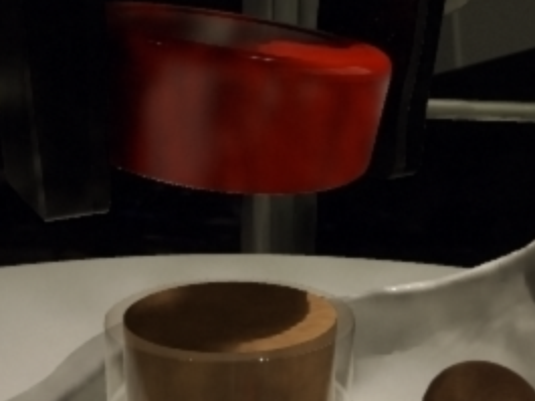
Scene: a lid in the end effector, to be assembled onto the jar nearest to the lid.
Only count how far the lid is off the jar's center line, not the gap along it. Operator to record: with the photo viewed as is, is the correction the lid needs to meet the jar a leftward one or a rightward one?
Rightward
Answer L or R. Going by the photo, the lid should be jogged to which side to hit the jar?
R
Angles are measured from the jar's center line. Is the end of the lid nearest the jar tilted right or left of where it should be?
left
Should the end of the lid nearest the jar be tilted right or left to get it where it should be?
right
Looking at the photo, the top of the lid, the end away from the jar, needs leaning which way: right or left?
left
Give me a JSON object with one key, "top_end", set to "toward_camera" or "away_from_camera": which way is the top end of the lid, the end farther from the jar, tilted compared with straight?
{"top_end": "toward_camera"}
